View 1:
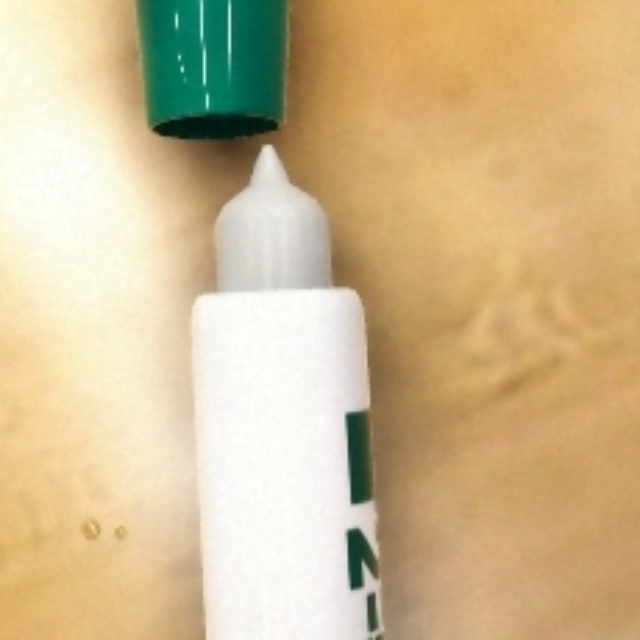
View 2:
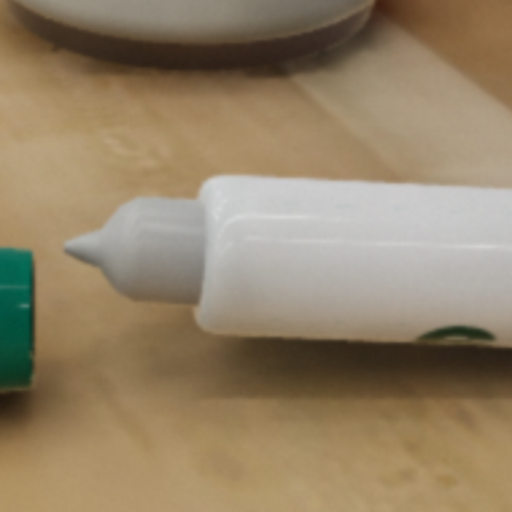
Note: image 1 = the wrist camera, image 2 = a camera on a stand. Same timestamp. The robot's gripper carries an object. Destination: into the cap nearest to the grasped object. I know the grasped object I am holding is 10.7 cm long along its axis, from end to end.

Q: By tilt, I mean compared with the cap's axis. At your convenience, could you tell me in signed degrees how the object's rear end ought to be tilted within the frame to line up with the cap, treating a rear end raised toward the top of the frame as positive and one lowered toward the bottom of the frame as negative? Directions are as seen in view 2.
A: +3°
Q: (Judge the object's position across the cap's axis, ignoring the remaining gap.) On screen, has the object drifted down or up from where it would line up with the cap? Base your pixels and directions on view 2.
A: Up
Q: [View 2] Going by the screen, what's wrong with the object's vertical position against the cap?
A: It's high
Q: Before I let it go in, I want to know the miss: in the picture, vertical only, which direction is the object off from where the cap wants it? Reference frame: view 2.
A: Up
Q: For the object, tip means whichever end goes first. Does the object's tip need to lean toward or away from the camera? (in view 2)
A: It needs to lean away from the camera.
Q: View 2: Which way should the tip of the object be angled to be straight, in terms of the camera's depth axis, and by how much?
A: Away from the camera, 3°
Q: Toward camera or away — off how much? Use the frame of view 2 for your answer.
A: 1.9 mm away from the camera.
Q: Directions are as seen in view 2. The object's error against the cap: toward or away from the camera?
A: Away
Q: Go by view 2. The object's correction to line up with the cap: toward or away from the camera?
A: Toward
